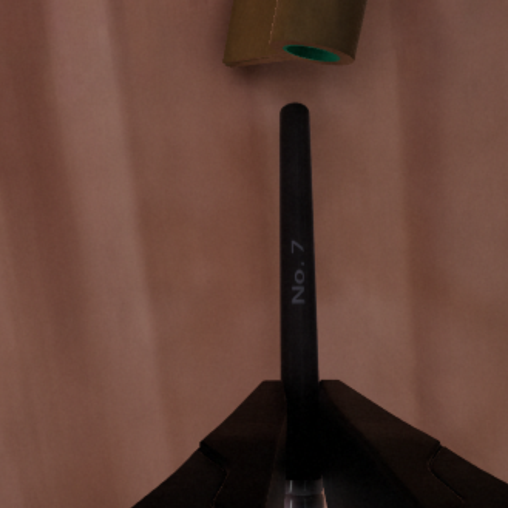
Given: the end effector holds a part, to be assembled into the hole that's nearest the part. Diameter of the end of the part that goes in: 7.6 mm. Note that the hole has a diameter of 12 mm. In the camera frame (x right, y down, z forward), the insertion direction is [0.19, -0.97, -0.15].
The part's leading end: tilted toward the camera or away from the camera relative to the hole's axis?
Away
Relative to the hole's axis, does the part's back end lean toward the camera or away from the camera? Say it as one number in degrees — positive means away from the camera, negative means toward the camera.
-26
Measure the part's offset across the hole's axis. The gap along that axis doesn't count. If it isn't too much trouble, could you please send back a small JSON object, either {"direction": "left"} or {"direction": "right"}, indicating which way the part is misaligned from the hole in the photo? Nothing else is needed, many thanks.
{"direction": "left"}
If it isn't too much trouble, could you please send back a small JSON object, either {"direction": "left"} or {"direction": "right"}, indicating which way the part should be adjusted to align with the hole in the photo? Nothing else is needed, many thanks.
{"direction": "right"}
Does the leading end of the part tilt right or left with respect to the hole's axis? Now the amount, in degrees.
Left, 11°
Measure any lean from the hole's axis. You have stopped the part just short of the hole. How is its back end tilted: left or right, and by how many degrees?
Right, 11°
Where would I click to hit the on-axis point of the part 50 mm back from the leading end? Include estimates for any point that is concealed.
(298, 316)
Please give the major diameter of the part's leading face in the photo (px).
29 px
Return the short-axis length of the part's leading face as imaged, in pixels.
16 px
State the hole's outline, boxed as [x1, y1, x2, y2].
[286, 45, 336, 60]
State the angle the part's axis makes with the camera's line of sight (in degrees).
58°
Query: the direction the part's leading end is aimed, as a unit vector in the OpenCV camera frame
[-0.01, -0.95, 0.30]
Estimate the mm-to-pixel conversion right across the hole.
4.3
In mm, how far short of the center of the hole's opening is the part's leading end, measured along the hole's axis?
12.3 mm
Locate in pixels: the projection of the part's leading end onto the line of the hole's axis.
(300, 107)
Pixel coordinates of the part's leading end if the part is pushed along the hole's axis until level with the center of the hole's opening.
(304, 52)
